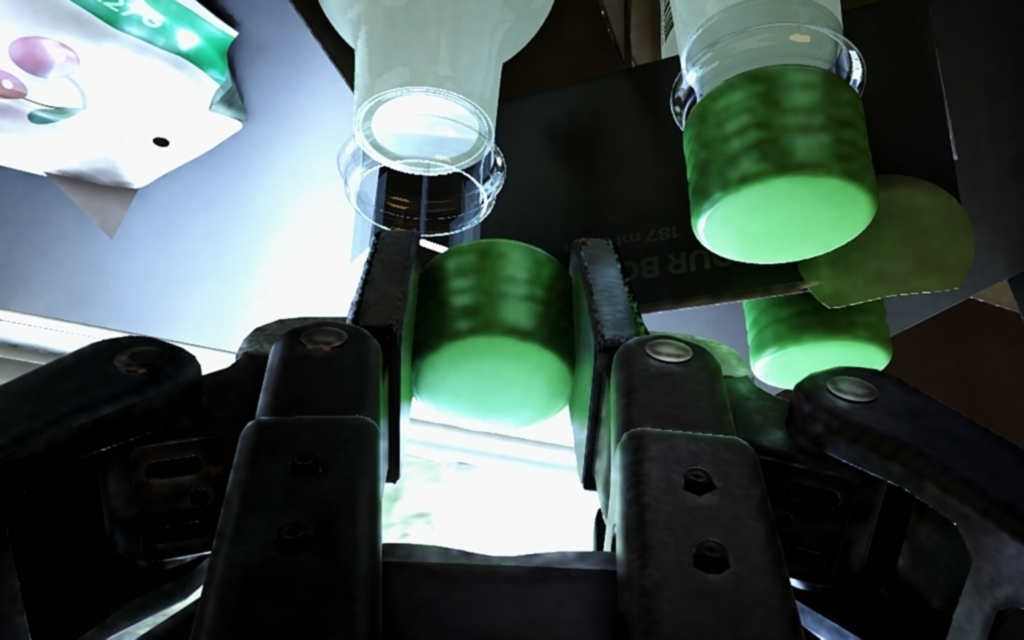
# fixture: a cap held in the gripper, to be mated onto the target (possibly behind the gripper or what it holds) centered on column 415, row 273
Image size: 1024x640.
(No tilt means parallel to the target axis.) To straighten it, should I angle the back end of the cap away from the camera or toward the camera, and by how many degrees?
Away from the camera, 15 degrees

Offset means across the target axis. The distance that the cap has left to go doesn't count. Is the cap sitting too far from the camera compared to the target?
No

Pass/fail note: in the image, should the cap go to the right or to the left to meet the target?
To the left

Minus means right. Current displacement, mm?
-13 mm

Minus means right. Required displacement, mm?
13 mm
